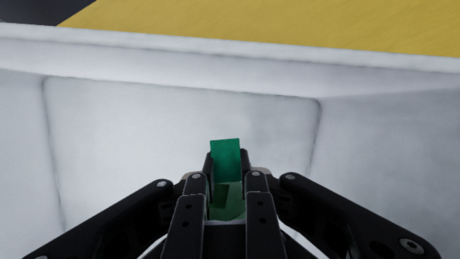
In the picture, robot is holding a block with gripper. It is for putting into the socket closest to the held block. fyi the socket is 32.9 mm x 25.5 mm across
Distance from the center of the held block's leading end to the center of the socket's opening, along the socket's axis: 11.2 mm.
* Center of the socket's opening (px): (212, 194)
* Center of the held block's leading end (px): (228, 178)
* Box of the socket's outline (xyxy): [190, 183, 229, 208]
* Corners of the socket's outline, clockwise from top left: (202, 183), (229, 184), (225, 208), (190, 206)
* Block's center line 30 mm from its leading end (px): (225, 142)
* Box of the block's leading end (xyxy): [212, 173, 243, 183]
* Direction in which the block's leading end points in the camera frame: [0.09, 0.99, -0.07]
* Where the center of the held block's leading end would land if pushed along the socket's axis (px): (228, 190)

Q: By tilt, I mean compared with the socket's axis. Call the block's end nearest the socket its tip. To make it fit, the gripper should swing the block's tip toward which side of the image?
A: Left

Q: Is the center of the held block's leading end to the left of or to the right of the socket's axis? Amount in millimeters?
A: Right, 13.7 mm

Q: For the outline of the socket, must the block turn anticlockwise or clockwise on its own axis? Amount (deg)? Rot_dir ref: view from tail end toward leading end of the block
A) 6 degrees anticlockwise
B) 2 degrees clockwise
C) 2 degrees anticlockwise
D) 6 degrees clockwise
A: D

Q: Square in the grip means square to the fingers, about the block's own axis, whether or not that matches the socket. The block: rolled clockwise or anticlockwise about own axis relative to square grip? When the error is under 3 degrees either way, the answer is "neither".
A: neither

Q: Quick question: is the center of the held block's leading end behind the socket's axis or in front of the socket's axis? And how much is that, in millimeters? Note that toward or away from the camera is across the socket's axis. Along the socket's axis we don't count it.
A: Behind, 5.0 mm

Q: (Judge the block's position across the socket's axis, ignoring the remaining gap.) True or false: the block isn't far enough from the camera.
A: False

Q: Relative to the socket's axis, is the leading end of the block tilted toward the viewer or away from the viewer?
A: Toward

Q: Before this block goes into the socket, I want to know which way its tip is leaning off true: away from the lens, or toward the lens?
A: Toward the lens
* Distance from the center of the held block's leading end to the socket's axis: 14.6 mm
